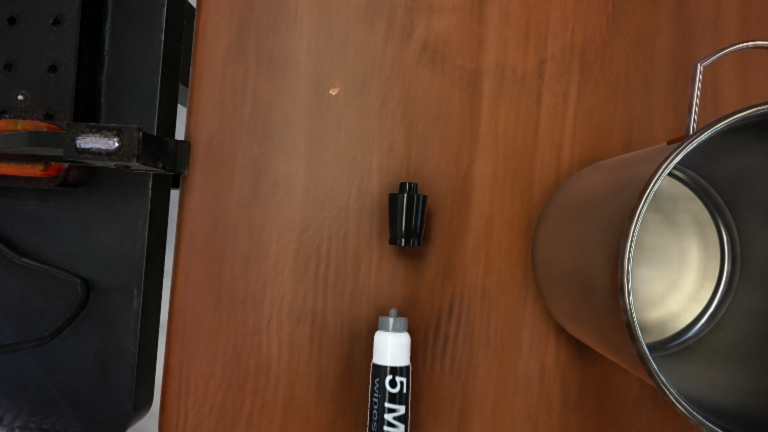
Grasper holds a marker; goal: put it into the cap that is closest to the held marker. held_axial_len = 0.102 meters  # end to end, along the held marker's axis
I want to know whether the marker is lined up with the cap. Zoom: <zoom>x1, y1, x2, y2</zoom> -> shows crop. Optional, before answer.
<zoom>280, 210, 490, 420</zoom>
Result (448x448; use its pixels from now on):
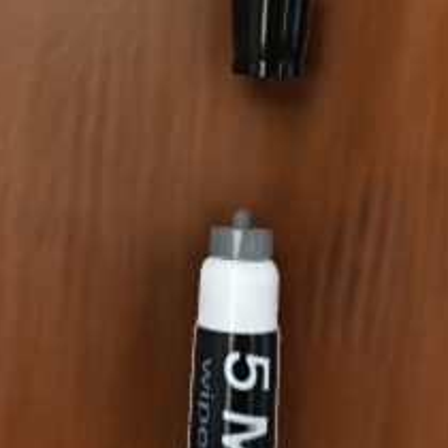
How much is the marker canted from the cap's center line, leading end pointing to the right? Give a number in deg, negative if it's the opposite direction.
-1
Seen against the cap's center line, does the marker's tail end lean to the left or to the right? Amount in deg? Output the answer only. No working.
Right, 1 deg
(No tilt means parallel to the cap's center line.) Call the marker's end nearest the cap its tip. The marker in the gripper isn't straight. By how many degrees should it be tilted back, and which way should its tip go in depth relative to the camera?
13°, tip toward the camera
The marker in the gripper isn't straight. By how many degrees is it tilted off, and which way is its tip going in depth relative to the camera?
13°, tip away from the camera
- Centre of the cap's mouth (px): (266, 75)
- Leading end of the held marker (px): (242, 209)
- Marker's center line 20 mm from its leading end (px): (238, 309)
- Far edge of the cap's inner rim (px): (266, 72)
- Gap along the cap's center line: 29.1 mm
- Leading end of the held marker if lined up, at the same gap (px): (257, 210)
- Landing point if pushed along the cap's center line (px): (251, 74)
